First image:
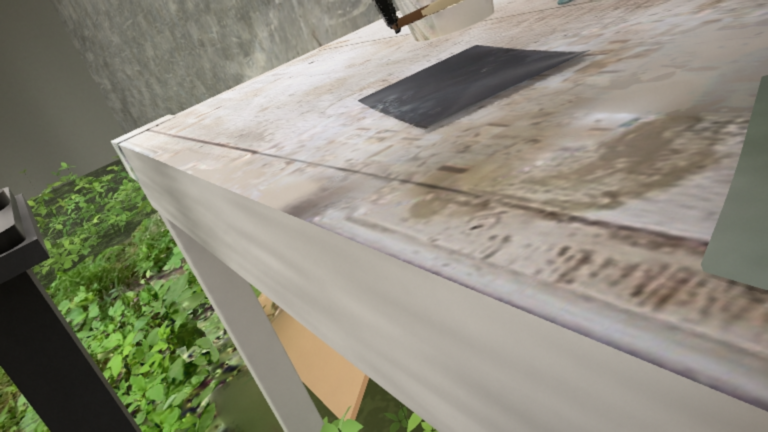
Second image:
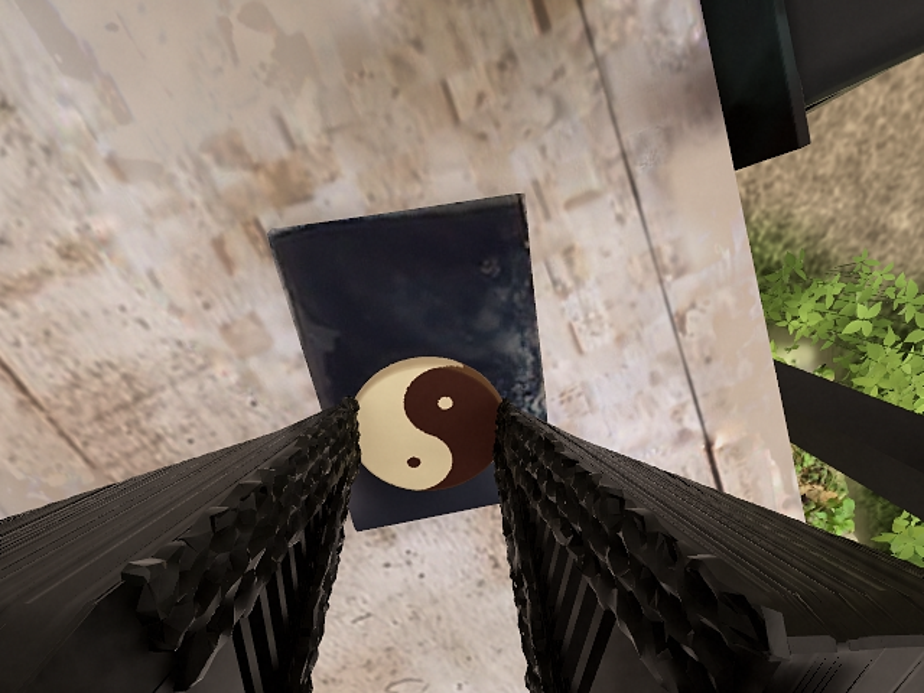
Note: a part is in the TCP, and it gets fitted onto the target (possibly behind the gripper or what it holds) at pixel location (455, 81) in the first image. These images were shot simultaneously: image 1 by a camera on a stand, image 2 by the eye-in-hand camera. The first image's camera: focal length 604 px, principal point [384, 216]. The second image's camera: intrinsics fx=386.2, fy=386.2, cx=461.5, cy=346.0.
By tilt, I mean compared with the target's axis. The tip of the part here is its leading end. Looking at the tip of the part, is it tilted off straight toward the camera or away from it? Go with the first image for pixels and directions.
Toward
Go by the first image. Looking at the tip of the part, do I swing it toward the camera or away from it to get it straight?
Away
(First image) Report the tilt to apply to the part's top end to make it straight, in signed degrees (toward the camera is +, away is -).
+7°
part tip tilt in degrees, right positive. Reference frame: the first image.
2
